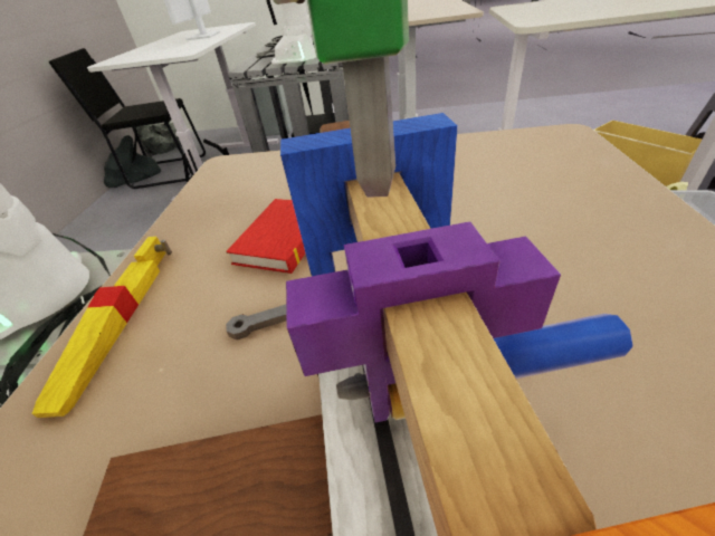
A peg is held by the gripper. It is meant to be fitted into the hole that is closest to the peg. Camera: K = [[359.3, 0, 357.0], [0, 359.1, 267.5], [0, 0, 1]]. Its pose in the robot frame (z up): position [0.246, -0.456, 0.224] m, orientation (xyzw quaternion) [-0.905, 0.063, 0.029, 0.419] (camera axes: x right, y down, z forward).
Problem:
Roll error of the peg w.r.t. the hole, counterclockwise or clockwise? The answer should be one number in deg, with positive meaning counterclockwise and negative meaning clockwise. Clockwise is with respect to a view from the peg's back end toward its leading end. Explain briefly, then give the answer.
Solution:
Across its leading end, its midline runs from (366, 193) to (391, 192)
Matched to the hole, that would run from (366, 195) to (390, 191)
So it's rolled about 19° clockwise
=> -19

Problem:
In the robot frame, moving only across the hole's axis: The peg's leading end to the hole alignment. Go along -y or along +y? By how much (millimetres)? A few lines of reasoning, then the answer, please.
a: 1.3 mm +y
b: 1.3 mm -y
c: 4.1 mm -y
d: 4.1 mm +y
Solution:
Move right ≈ 8.8 mm, along [0.99, -0.16, 0.00]
Move farther from the camera ≈ -2.7 mm, along [0.16, 0.99, 0.00]
y: 8.8 × -0.16 + -2.7 × 0.99 = -4.1 mm
=> c

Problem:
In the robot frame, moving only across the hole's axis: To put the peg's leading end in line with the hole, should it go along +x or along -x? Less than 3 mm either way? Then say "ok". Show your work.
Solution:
Move right ≈ 8.8 mm, along [0.99, -0.16, 0.00]
Move farther from the camera ≈ -2.7 mm, along [0.16, 0.99, 0.00]
x: 8.8 × 0.99 + -2.7 × 0.16 = 8.3 mm
=> +x

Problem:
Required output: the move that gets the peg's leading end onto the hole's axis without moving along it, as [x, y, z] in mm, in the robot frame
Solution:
[8.3, -4.0, 0.0]

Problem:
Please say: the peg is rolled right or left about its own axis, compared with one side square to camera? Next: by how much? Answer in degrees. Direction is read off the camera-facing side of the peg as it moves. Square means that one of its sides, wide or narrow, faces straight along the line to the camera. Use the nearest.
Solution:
Left, 10 degrees

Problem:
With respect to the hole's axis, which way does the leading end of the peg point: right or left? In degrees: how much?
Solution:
Right, 1 degree

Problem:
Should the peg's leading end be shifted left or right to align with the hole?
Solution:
Right

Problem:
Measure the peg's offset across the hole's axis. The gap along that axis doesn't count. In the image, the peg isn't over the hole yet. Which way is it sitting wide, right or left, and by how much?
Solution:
Left, 8.8 mm

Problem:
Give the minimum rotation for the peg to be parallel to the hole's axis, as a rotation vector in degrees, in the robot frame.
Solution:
[7, 0, 0]

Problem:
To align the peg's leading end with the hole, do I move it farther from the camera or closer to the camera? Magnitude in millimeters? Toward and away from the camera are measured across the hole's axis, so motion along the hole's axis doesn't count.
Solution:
Closer, 2.7 mm

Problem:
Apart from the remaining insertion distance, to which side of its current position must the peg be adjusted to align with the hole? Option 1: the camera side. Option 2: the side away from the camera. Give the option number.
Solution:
1

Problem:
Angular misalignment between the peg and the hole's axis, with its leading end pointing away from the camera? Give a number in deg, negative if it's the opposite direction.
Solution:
-7

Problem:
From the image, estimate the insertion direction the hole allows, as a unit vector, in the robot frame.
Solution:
[0.00, 0.00, -1.00]

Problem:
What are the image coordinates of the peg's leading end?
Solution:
(378, 193)

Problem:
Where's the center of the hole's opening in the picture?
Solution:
(417, 251)

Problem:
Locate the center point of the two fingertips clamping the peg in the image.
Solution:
(364, 0)

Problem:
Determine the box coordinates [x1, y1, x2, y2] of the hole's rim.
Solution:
[394, 238, 440, 266]

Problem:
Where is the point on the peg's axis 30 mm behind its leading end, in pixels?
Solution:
(364, 44)

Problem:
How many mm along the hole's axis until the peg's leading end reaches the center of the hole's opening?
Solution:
16.1 mm

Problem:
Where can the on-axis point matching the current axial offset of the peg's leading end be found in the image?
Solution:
(417, 196)

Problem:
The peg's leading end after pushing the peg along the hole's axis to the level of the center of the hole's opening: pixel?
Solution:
(382, 247)
